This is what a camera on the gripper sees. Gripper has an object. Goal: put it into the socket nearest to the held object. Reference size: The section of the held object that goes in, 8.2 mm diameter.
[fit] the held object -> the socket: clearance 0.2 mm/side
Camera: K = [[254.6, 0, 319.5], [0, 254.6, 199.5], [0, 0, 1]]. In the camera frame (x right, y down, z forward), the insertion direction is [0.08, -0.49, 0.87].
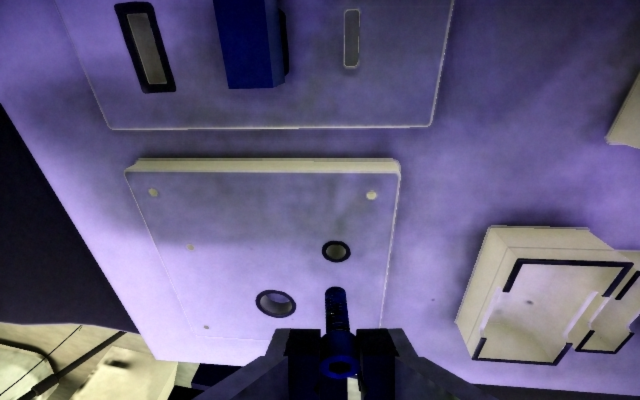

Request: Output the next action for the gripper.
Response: Tilt the object's tail end 4.5 deg to the left, pivoting on its leading end. Move the object 5.3 mm toward the viewer. Then slide it straight in.

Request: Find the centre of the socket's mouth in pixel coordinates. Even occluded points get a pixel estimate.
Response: (336, 251)

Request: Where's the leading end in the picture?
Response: (335, 292)

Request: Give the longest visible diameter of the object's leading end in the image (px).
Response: 21

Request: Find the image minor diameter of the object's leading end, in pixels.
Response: 14

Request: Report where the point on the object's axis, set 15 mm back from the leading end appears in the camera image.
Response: (337, 327)

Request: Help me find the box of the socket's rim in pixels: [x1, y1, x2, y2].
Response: [326, 244, 345, 259]

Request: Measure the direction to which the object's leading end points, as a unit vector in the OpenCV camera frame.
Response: [0.00, -0.49, 0.87]

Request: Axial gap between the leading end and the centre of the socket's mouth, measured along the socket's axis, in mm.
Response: 18.1 mm

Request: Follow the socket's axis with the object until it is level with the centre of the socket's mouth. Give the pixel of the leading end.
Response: (336, 260)

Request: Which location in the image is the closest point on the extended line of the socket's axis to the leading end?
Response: (334, 283)
